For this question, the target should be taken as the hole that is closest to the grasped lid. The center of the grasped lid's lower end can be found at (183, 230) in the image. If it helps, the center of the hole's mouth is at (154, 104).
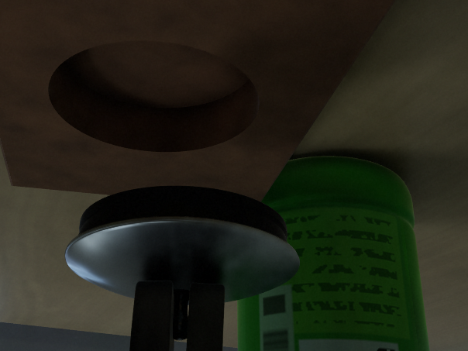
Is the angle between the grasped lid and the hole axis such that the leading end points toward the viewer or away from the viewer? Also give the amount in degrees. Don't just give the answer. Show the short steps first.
If it were straight, the grasped lid would be seen about 70° from end-on
It's seen about 68° from end-on
Its rear end leans 70 - 68 = 2° toward the viewer, so its leading end points away from the viewer
Answer: Away, 2°
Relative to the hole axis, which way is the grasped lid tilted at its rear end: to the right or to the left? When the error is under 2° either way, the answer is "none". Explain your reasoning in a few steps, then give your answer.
Leading end at (183, 230)
20 mm back along its center line: (180, 318)
If it were straight, that would be at (179, 319)
The difference has a component of 0.7 px to the right
At about 4.74 px/mm, that's 0.7 / 4.74 = 0.1 mm
Its rear end leans asin(0.1 / 20) = 0° that way
Answer: none
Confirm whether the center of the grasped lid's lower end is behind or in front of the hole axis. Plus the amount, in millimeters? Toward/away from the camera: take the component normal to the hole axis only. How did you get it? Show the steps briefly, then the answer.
Leading end at (183, 230), hole at (154, 104)
Gap along the axis ≈ 34.1 mm
Pushed straight in, it lands at (189, 100)
Its miss has a component of 6.9 px toward the viewer
Scale that way ≈ 2.1 px/mm
Offset = 6.9 / 2.1 = 3.3 mm
Answer: In front, 3.3 mm
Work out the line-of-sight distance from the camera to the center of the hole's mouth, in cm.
16.1 cm
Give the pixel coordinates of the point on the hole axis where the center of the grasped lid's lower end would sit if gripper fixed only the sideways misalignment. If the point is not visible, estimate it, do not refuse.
(144, 233)
